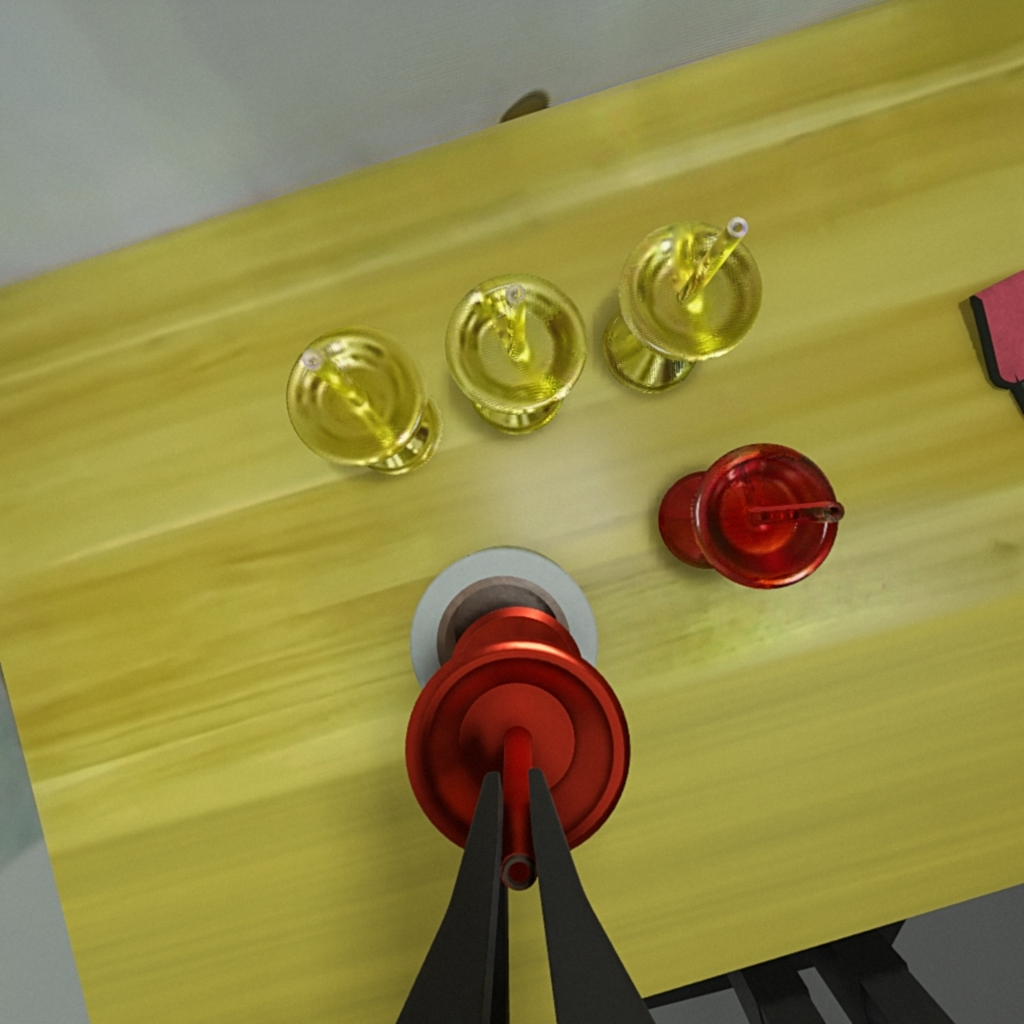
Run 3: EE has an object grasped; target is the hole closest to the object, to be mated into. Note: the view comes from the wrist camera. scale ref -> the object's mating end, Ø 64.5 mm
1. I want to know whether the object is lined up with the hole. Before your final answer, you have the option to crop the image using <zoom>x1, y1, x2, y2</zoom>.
<zoom>320, 520, 800, 1000</zoom>
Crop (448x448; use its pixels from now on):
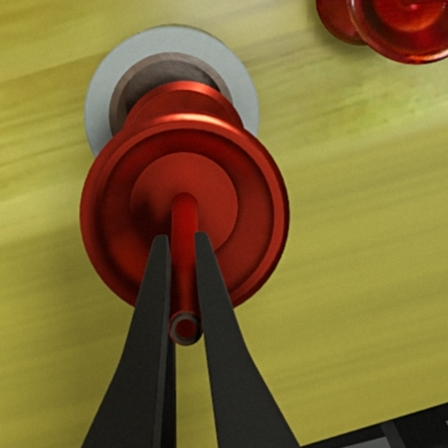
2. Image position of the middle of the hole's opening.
(171,115)
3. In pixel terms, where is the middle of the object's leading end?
(183,143)
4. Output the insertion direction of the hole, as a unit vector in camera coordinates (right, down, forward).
[0.02, 0.03, 1.00]
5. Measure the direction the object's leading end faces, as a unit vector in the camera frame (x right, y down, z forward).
[0.01, 0.01, 1.00]
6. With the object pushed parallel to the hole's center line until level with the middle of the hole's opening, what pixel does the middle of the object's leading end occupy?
(184,125)
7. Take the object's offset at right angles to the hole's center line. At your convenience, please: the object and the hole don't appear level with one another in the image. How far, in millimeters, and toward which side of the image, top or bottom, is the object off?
Toward the bottom, 6 mm
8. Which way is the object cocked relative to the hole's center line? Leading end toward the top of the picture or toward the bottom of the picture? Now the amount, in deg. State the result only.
up, 1.3 deg
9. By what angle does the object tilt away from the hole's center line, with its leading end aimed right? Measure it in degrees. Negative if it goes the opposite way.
-0.6
